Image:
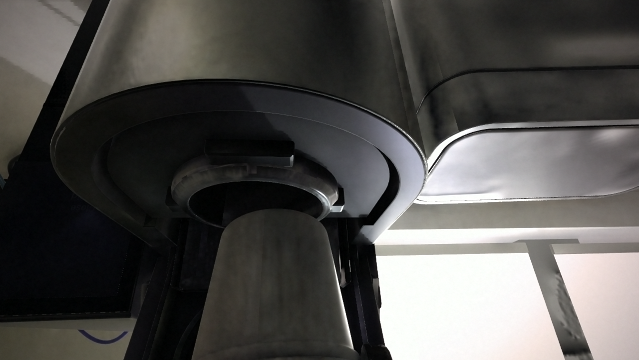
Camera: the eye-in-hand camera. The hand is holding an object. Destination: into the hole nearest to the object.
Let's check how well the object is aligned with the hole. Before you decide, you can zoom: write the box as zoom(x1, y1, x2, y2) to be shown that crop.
zoom(110, 30, 440, 360)
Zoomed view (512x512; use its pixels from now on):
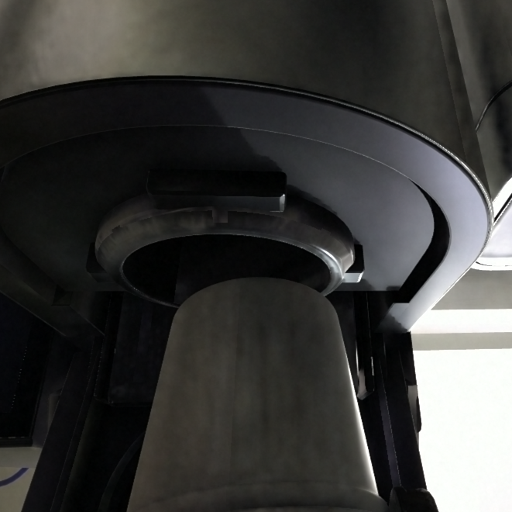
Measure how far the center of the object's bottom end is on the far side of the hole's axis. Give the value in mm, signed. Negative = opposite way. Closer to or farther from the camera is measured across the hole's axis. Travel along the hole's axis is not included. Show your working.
Leading end at [257, 326], hole at [229, 280]
Gap along the axis ≈ 9.7 mm
Pushed straight in, it lands at [258, 286]
Its miss has a component of 5.4 px farther from the camera
Scale that way ≈ 1.54 px/mm
Offset = 5.4 / 1.54 = 3.5 mm
Answer: 3.5
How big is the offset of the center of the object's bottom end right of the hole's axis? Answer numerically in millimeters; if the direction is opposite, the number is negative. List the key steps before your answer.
Leading end at [257, 326], hole at [229, 280]
Gap along the axis ≈ 9.7 mm
Pushed straight in, it lands at [258, 286]
Its miss has a component of 28.5 px right
Scale that way ≈ 4.33 px/mm
Offset = 28.5 / 4.33 = 6.6 mm
Answer: 6.6
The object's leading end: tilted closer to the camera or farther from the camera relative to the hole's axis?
Farther
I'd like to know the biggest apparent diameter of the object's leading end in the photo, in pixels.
165 px
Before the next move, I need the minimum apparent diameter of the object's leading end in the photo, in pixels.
91 px
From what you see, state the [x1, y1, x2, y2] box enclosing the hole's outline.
[122, 235, 328, 310]
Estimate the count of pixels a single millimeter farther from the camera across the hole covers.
1.6
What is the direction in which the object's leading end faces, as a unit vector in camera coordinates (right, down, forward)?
[-0.10, -0.72, 0.69]
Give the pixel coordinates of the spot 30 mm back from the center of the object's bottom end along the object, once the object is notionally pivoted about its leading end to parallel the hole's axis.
[253, 472]
